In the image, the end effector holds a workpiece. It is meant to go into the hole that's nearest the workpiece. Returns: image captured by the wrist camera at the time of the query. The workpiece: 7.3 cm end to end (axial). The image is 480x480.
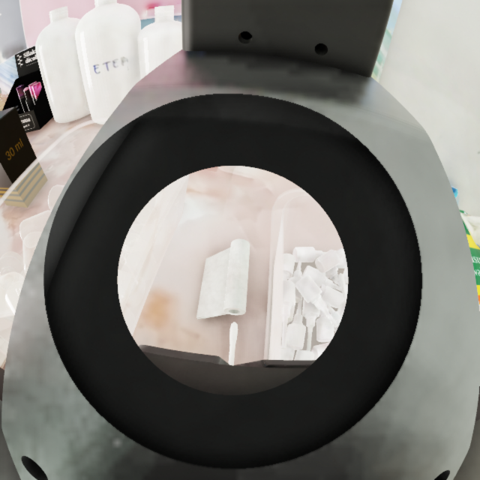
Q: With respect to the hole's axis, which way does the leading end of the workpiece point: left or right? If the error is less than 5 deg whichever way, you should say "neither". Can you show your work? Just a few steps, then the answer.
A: Leading end at (234, 322)
20 mm back along its center line: (231, 357)
If it were straight, that would be at (231, 357)
The difference has a component of 0.2 px right
At about 1.93 px/mm, that's 0.2 / 1.93 = 0.1 mm
Its back end leans asin(0.1 / 20) = 0° that way
=> neither
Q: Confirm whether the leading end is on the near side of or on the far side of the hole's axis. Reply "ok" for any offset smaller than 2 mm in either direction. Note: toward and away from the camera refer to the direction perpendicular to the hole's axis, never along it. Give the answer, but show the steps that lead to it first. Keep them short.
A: Leading end at (234, 322), hole at (234, 311)
Gap along the axis ≈ 8.0 mm
Pushed straight in, it lands at (235, 308)
Its miss has a component of 2.8 px to the near side
Scale that way ≈ 0.59 px/mm
Offset = 2.8 / 0.59 = 4.7 mm
=> Near side
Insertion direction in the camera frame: [0.07, -0.80, 0.59]
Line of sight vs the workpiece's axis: 73 deg
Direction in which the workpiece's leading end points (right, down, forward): [0.07, -0.80, 0.59]
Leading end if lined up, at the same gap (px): (233, 324)
